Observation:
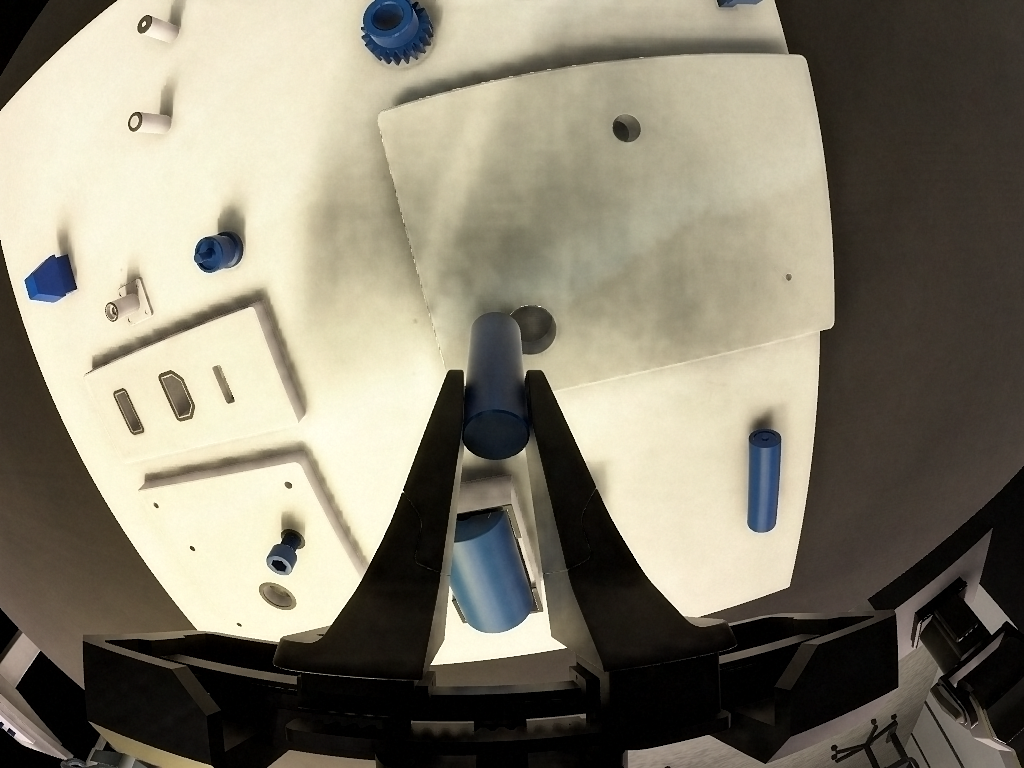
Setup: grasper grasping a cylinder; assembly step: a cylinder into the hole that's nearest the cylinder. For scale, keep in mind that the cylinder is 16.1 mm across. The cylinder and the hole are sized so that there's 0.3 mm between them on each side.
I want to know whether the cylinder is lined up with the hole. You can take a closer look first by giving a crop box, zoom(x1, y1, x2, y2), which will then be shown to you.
zoom(410, 250, 610, 450)
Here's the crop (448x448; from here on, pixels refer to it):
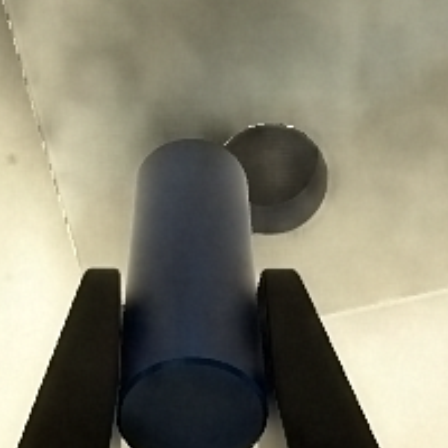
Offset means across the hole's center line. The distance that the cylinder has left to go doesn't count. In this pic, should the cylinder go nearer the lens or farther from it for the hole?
Farther
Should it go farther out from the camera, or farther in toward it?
Farther out from the camera, 0.9 mm.
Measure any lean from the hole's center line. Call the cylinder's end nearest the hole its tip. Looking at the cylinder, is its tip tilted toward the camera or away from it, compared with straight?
toward
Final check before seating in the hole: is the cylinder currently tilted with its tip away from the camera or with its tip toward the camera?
It is tilted with its tip 13° toward the camera.
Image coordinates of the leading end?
[190, 187]
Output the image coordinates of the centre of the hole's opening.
[270, 179]
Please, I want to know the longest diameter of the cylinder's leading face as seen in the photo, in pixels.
112 px
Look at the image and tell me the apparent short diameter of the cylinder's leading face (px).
97 px
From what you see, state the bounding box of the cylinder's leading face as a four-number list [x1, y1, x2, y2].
[134, 137, 246, 234]
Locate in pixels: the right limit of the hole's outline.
[327, 175]
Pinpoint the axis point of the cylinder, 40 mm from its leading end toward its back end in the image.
[191, 364]
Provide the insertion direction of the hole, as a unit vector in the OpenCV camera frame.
[-0.02, -0.39, 0.92]
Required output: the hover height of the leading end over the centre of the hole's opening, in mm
3.7 mm
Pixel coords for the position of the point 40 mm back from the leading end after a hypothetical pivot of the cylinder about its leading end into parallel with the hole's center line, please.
[186, 294]
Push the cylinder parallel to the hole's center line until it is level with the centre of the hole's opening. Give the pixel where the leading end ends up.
[191, 180]
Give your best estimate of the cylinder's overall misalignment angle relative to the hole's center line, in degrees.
13 deg
